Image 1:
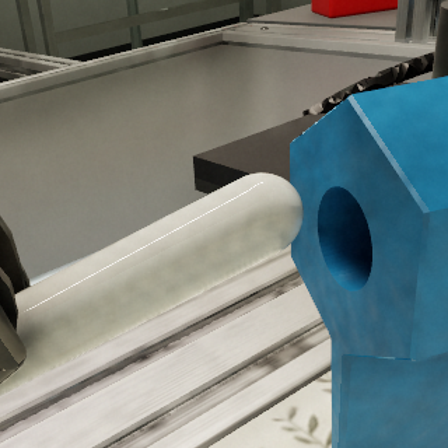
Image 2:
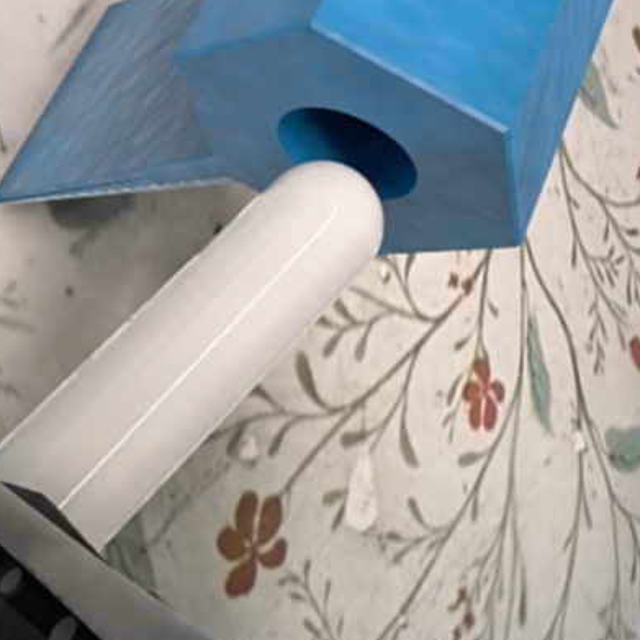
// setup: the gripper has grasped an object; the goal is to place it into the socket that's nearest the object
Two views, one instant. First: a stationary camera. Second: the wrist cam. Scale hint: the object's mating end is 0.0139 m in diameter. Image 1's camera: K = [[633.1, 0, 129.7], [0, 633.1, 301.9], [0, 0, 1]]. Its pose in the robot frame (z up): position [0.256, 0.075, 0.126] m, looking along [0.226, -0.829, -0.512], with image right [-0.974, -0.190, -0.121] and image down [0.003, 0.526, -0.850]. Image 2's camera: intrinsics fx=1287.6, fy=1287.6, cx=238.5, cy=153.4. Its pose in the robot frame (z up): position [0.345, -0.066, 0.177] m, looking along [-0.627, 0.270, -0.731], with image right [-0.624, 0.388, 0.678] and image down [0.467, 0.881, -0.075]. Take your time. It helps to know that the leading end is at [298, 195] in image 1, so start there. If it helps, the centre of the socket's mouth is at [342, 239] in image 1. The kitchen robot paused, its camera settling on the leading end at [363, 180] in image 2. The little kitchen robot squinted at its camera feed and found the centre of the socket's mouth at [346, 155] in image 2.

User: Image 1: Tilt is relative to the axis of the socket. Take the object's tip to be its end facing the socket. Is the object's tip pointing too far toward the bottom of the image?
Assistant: No
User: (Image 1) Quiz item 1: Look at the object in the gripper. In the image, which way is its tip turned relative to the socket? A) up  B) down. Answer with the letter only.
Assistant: A
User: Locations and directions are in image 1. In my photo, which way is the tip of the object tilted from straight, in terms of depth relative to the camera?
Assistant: Toward the camera
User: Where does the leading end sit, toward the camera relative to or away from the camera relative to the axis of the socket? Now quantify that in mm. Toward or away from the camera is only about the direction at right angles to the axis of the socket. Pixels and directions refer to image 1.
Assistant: Toward, 1 mm
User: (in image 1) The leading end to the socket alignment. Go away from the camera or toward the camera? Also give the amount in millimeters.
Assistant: Away, 1 mm
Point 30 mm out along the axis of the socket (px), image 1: [164, 279]
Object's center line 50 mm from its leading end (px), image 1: [28, 335]
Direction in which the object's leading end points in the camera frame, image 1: [0.88, -0.45, -0.17]
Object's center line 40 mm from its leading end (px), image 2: [89, 455]
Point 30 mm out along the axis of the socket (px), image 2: [238, 384]
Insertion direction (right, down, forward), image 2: [0.41, -0.79, 0.46]
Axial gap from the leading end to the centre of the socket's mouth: 6 mm
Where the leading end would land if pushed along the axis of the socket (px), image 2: [385, 133]
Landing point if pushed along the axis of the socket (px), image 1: [336, 187]
